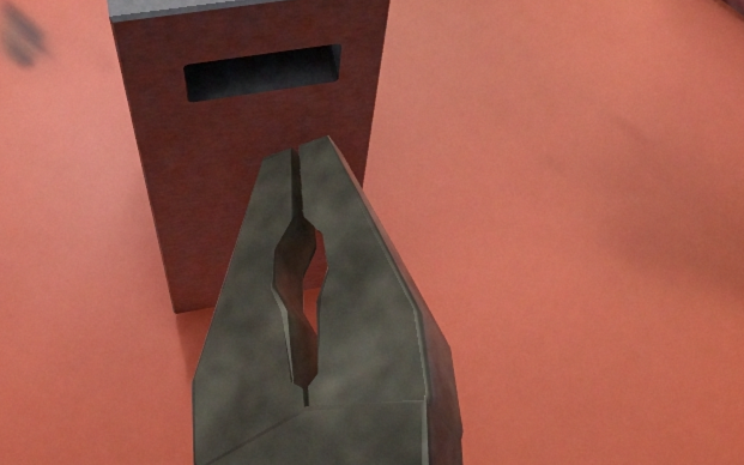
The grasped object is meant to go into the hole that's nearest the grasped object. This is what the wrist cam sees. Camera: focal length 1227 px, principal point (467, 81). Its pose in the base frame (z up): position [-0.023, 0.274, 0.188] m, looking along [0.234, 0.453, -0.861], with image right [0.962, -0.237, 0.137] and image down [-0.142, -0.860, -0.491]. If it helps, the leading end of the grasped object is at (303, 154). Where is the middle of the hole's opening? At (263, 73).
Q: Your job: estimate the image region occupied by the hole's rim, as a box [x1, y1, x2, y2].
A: [182, 43, 341, 103]
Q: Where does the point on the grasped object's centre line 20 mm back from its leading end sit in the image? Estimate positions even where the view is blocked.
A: (316, 306)
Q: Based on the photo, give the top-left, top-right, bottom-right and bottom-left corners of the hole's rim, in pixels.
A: (182, 64), (341, 43), (338, 81), (187, 103)
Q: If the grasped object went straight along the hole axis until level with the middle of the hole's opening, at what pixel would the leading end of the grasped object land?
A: (284, 62)
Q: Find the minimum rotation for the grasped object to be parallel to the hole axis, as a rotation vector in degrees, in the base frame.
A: [11, 0, 6]
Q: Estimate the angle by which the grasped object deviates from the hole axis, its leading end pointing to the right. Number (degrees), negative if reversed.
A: 5.0
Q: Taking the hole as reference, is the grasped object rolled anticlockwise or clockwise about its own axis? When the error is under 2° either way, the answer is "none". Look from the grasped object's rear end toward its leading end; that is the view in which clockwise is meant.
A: Anticlockwise
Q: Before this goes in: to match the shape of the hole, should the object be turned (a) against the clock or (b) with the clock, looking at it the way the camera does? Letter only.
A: b
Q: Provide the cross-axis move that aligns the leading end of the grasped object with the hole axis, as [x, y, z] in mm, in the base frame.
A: [-2.5, 0.0, -1.9]
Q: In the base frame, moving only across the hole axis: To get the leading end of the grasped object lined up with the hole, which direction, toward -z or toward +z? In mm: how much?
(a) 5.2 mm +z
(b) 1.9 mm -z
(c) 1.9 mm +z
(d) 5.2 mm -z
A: b
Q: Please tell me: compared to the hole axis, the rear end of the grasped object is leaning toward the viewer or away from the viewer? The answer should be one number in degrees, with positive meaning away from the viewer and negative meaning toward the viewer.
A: -11.4
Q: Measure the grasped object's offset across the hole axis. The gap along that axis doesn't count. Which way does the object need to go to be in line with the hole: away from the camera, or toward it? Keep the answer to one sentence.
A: It needs to go away from the camera.
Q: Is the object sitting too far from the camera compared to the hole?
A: No
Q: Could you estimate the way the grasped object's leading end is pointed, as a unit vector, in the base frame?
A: [0.11, 0.98, -0.19]
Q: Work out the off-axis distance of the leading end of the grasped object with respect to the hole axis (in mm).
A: 3.1
